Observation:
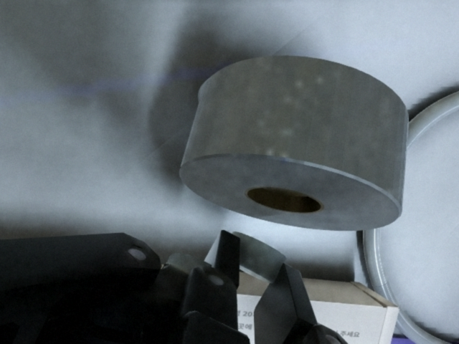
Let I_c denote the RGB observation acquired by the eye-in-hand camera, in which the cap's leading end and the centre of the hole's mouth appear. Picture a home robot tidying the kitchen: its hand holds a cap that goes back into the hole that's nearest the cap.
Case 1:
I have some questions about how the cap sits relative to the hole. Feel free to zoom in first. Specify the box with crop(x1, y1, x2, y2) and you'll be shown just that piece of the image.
crop(200, 140, 370, 310)
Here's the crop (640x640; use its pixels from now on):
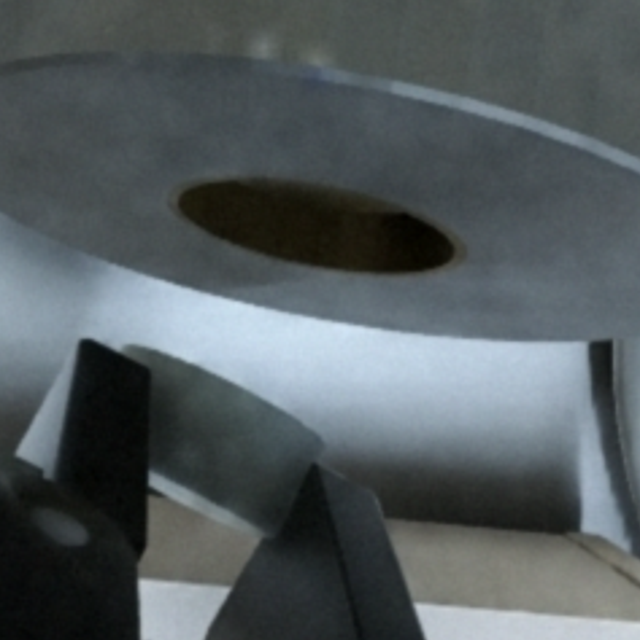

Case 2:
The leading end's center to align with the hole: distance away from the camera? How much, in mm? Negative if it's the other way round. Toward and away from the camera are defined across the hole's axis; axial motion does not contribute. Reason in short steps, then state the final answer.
Leading end at [222, 397], hole at [313, 230]
Gap along the axis ≈ 13.8 mm
Pushed straight in, it lands at [250, 261]
Its miss has a component of 43.0 px farther from the camera
Scale that way ≈ 2.76 px/mm
Offset = 43.0 / 2.76 = 15.6 mm
Final answer: -15.6

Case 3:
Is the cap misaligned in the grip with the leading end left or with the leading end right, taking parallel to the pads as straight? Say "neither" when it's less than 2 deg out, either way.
neither

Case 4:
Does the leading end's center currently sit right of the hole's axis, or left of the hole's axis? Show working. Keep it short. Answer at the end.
Leading end at [222, 397], hole at [313, 230]
Gap along the axis ≈ 13.8 mm
Pushed straight in, it lands at [250, 261]
Its miss has a component of 56.2 px left
Scale that way ≈ 10.7 px/mm
Offset = 56.2 / 10.7 = 5.3 mm
Final answer: Left

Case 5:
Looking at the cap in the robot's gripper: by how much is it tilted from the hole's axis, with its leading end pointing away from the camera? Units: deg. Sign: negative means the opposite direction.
0

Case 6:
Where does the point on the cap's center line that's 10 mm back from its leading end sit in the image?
[177, 492]

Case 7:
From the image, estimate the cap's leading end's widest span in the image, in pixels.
229 px

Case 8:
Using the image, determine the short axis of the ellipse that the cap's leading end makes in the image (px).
33 px

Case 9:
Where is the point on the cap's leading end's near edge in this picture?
[224, 378]

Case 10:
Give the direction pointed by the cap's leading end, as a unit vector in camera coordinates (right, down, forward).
[0.45, -0.85, 0.28]
